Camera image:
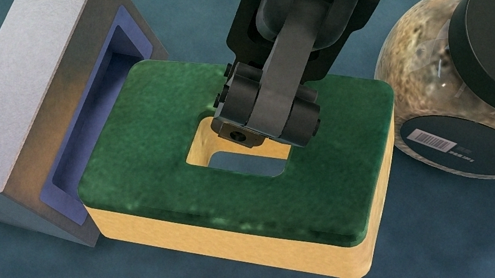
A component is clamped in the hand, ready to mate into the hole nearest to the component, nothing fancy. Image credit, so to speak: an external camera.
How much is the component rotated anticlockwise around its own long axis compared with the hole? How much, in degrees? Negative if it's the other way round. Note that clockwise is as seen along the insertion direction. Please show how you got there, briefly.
Across its leading end, its midline runs from x=84, y=211 to x=141, y=83
Matched to the hole, that would run from x=92, y=218 to x=135, y=73
So it's rolled about 14° clockwise
Final answer: -14
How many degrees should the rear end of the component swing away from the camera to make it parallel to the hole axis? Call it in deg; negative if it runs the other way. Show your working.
Leading end at x=114, y=143
50 mm back along its center line: x=229, y=158
If it were straight, that would be at x=225, y=169
The difference has a component of 2.1 px further from the camera
At about 0.88 px/mm, that's 2.1 / 0.88 = 2.4 mm
Its rear end leans asin(2.4 / 50) = 3° that way, so its leading end points nearer to the camera
Final answer: -3
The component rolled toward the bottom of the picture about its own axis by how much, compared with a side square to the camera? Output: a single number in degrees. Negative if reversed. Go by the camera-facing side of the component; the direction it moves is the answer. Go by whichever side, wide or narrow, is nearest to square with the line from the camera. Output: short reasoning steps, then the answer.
Across its leading end, its midline runs from x=84, y=211 to x=141, y=83
Square to the camera, that would run from x=103, y=221 to x=125, y=66
So it's rolled about 32° toward the top of the picture
Final answer: -32
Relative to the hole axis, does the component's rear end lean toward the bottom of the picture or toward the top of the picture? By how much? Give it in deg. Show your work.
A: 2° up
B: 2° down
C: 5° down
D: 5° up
Leading end at x=114, y=143
50 mm back along its center line: x=229, y=158
If it were straight, that would be at x=225, y=169
The difference has a component of 11.3 px toward the top of the picture
At about 2.56 px/mm, that's 11.3 / 2.56 = 4.4 mm
Its rear end leans asin(4.4 / 50) = 5° that way, so its leading end points toward the bottom of the picture
Final answer: D
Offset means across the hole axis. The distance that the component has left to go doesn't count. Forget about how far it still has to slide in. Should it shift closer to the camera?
No
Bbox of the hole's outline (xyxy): [50, 23, 145, 206]
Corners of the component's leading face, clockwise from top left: x=131, y=61, x=150, y=104, x=97, y=229, x=71, y=191
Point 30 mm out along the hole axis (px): x=163, y=129
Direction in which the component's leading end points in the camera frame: [-0.95, -0.11, 0.29]
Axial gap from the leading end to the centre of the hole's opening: 13.1 mm
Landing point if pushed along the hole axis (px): x=87, y=137
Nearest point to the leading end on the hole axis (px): x=128, y=121
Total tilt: 6°
